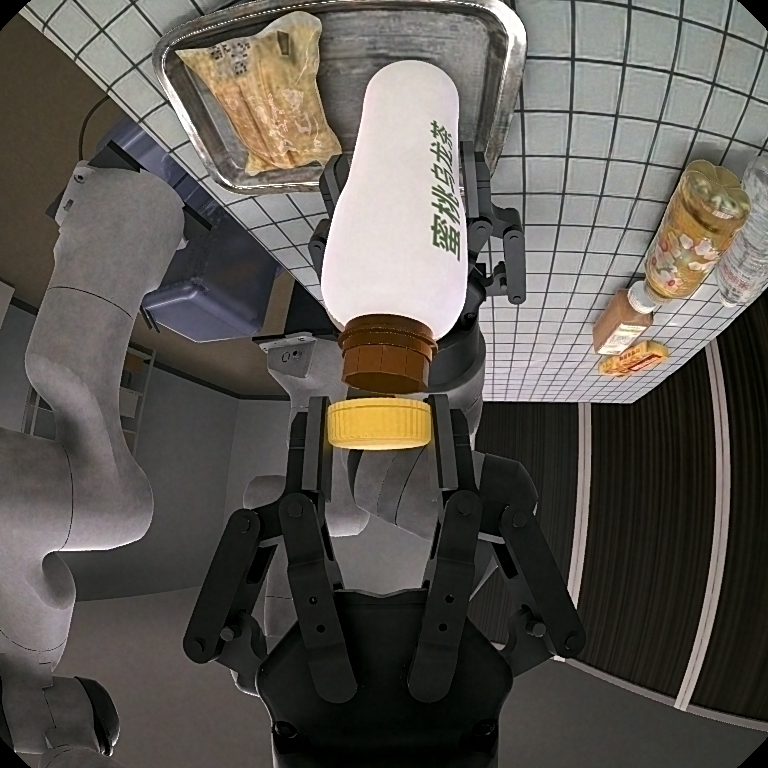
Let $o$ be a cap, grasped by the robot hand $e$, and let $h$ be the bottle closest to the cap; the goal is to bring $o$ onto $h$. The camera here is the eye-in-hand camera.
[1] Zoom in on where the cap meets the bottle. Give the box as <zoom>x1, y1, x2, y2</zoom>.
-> <zoom>270, 320, 450, 500</zoom>
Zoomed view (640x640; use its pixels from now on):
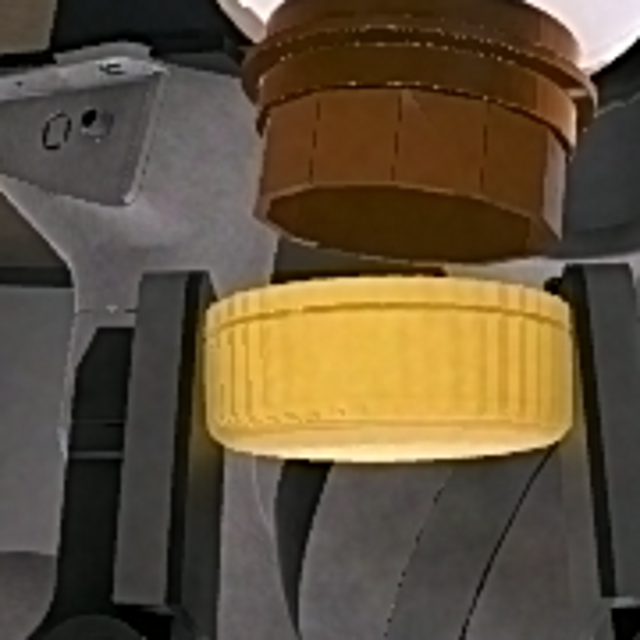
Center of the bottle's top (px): (404, 228)
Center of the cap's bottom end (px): (388, 317)
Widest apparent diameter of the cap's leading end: 367 px
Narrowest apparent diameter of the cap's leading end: 76 px
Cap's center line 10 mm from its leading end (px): (389, 409)
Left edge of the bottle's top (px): (251, 213)
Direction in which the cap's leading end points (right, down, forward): [-0.02, -0.96, 0.27]
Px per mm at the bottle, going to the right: 9.1
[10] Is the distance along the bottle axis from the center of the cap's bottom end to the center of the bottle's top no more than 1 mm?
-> No
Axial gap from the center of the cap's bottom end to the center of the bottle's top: 10.1 mm
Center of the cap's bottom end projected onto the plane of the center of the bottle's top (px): (397, 227)
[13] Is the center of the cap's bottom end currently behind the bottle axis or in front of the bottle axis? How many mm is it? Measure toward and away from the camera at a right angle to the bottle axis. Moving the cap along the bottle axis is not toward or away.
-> In front, 0.1 mm
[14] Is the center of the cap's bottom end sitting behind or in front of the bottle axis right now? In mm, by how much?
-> In front, 0.1 mm
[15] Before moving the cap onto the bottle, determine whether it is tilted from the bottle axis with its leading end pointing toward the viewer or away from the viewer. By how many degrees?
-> Away, 1 deg
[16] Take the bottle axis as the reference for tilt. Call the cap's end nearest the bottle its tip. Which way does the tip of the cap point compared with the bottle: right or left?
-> Left
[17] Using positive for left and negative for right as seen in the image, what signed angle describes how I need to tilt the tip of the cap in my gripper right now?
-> -6°
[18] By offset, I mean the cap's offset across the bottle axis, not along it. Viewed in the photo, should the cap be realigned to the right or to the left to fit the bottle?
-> Right
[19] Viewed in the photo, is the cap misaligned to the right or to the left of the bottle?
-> Left
